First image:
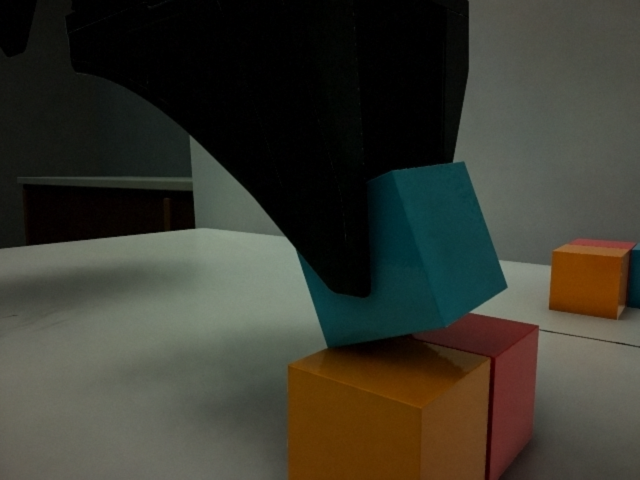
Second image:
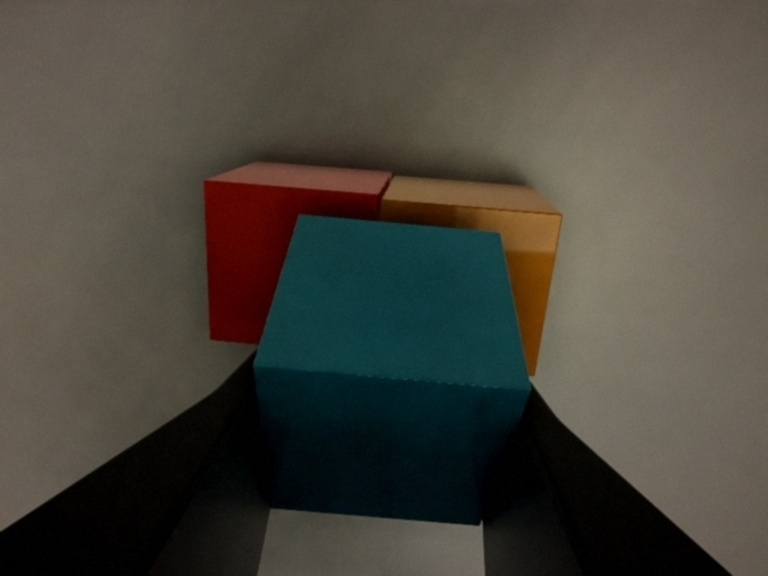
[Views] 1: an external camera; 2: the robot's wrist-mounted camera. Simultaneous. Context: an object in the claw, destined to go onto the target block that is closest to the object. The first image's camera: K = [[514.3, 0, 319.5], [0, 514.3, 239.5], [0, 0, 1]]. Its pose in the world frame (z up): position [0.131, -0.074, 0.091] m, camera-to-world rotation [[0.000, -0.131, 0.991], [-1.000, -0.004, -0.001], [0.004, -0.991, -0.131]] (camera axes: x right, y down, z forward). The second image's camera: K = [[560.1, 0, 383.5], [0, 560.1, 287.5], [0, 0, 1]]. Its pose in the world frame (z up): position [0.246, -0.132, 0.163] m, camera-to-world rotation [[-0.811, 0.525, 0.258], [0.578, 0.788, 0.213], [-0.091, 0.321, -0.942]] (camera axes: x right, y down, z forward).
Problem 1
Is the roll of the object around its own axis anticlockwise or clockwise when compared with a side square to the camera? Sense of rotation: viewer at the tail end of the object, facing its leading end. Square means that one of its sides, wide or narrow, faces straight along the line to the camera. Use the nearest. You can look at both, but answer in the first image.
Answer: clockwise
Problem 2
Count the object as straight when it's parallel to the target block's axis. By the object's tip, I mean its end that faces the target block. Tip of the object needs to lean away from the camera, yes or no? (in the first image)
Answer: Yes
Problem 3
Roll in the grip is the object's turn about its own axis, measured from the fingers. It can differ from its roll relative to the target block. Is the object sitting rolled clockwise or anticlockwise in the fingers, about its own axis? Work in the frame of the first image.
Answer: clockwise
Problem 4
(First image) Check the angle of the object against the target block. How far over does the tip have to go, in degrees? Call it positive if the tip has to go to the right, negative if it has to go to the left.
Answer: -19.9°
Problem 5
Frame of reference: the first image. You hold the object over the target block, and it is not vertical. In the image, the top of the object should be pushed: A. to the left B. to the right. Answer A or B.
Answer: B
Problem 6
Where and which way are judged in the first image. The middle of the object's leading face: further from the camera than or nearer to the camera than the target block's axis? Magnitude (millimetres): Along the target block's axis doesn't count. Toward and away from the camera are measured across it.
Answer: 13.6 mm further
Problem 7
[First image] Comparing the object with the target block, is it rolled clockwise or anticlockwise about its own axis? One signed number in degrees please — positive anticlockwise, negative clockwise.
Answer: -1.9
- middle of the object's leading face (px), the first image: (418, 318)
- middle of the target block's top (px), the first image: (391, 360)
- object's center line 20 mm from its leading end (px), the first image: (397, 252)
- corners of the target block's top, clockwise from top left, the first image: (285, 364), (370, 328), (492, 357), (421, 408)
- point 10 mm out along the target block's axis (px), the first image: (391, 324)
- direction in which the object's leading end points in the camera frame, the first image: [0.31, 0.95, -0.05]
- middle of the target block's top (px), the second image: (461, 291)
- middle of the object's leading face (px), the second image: (391, 298)
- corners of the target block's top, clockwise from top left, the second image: (380, 197), (564, 213), (535, 378), (369, 361)
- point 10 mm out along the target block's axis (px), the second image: (462, 307)
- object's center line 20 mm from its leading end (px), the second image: (387, 367)
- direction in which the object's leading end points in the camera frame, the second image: [0.05, -0.64, 0.77]
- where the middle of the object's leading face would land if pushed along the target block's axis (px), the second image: (394, 286)
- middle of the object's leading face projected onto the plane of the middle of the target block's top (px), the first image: (418, 345)
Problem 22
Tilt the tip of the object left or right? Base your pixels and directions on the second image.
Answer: Right
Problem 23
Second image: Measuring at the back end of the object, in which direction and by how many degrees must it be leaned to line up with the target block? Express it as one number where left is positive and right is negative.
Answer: +2.7°
